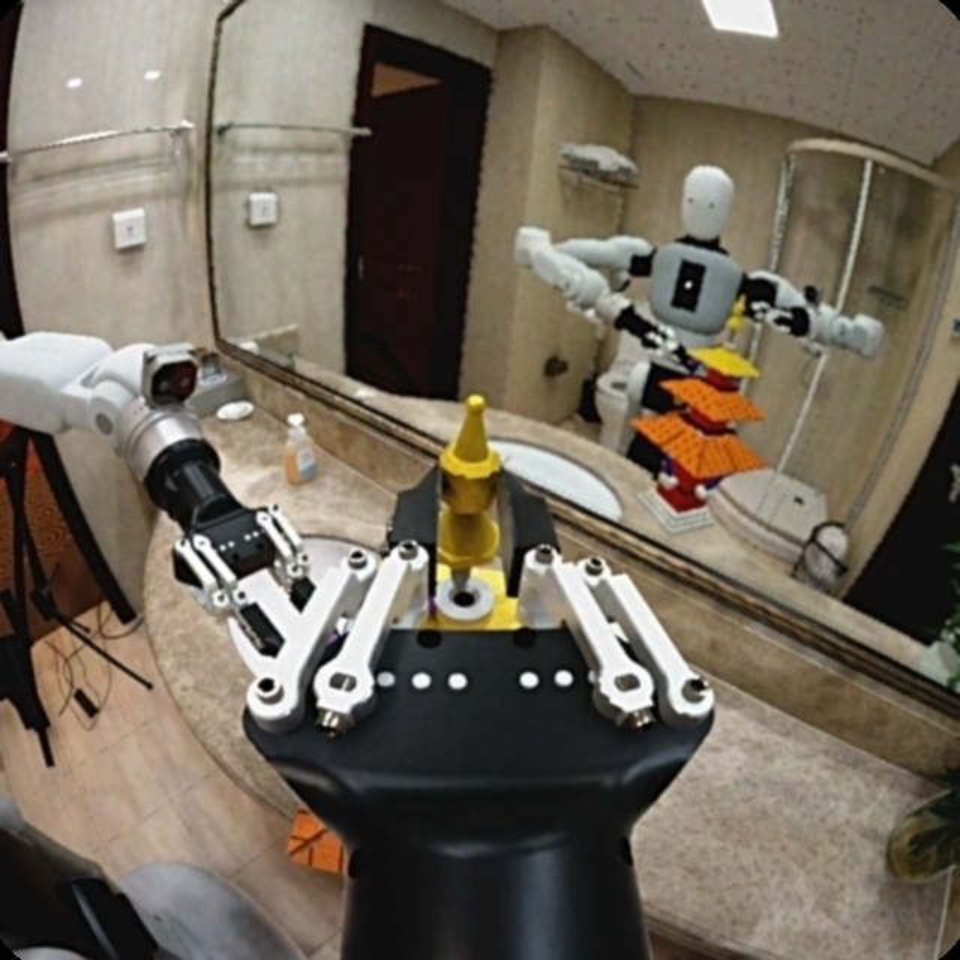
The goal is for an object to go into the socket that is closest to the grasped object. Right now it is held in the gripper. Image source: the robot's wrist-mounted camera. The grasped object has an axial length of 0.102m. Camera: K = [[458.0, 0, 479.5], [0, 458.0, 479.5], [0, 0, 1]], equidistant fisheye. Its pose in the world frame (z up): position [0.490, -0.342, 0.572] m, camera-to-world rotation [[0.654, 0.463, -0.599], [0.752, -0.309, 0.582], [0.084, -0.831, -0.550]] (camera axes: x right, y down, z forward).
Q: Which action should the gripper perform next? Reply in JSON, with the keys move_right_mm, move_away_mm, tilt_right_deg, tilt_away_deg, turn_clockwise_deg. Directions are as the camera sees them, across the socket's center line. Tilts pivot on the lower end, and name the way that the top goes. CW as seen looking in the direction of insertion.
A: {"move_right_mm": 2.9, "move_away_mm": -0.1, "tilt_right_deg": 0, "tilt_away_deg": 4, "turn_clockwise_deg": 0}

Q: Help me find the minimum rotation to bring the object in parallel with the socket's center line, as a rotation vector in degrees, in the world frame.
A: [-2, -3, 0]

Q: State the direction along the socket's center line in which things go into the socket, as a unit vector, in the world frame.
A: [0.00, 0.00, -1.00]

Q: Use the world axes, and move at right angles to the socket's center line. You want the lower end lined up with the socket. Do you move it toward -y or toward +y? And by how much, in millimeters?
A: 2 mm +y

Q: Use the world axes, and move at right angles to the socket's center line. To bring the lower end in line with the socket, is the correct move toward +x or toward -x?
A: +x
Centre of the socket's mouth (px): [464, 595]
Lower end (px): [459, 589]
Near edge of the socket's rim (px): [463, 607]
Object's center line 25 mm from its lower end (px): [462, 554]
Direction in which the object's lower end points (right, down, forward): [-0.09, 0.79, 0.61]
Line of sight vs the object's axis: 38.8°
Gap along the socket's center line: 4 mm
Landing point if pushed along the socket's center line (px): [458, 595]
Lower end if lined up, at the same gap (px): [465, 590]
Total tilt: 3.9°
